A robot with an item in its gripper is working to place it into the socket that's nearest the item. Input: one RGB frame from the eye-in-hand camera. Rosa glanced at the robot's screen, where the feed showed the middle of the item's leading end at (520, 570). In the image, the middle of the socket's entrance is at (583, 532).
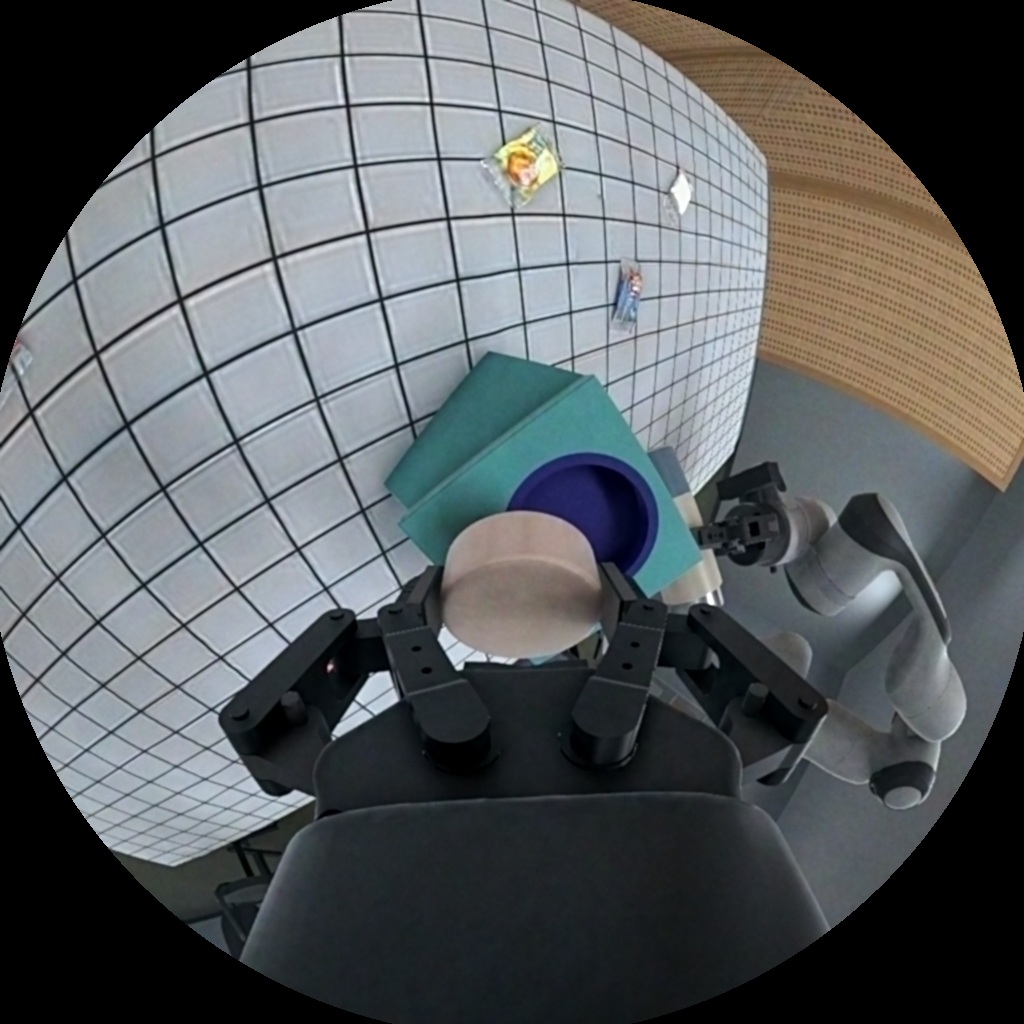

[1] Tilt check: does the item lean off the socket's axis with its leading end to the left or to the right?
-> Right
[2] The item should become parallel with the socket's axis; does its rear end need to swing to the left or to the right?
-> Right
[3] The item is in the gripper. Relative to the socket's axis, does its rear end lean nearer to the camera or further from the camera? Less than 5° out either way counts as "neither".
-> Further
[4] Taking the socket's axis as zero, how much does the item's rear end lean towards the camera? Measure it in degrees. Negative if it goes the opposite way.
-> -15
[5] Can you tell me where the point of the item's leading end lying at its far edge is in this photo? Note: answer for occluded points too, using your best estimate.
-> (537, 613)
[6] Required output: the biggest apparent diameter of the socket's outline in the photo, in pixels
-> 138 px
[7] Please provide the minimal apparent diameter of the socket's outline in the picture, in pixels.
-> 124 px
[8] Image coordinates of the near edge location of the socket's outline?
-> (568, 466)
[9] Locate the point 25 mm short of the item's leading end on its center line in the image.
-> (522, 616)
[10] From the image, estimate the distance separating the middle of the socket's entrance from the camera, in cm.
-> 17.5 cm
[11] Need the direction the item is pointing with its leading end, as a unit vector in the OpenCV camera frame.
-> [-0.01, -0.59, 0.80]
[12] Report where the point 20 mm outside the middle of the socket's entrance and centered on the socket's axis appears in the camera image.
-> (592, 551)
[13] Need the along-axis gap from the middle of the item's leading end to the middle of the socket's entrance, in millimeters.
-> 21.0 mm
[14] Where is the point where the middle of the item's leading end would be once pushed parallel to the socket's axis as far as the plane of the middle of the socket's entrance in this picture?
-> (519, 548)
